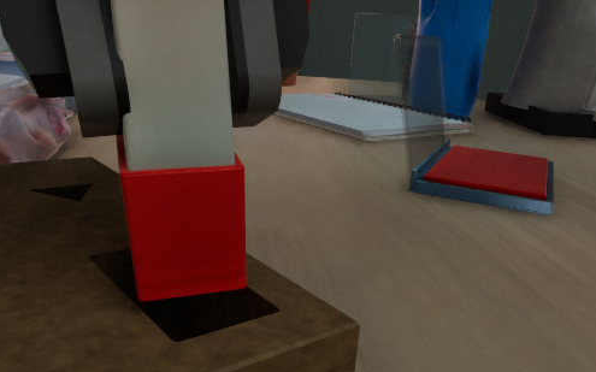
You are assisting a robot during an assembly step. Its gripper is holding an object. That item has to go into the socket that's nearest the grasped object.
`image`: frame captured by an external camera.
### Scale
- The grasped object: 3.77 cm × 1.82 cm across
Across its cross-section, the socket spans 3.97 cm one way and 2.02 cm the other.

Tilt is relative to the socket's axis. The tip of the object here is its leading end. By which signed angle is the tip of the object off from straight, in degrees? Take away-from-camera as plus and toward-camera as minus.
+5°

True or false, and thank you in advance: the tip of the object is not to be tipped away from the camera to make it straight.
True

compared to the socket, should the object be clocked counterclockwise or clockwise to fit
counterclockwise

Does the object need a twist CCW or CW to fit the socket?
It needs a 20° twist CCW.

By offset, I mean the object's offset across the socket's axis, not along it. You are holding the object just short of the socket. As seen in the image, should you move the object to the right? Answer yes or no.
No

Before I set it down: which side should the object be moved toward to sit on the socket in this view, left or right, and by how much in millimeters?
Left, 1.0 millimeters

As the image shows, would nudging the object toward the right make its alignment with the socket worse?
Yes

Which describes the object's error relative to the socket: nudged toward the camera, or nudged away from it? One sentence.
It's nudged away from the camera.

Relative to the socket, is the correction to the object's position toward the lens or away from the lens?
Toward the lens

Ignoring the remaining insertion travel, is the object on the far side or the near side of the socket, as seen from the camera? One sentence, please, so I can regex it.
It is on the far side.

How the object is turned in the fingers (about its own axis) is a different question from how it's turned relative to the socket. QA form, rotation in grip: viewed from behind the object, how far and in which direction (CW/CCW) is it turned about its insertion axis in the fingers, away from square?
4° CW

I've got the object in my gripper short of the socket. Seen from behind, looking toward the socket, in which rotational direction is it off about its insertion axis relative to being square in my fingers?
Clockwise

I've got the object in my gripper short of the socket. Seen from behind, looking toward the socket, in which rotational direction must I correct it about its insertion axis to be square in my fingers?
Counter-clockwise

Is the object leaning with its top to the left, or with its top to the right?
Top to the left

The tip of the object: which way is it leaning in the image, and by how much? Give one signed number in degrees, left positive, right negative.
-2°

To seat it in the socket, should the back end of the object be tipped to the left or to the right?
right
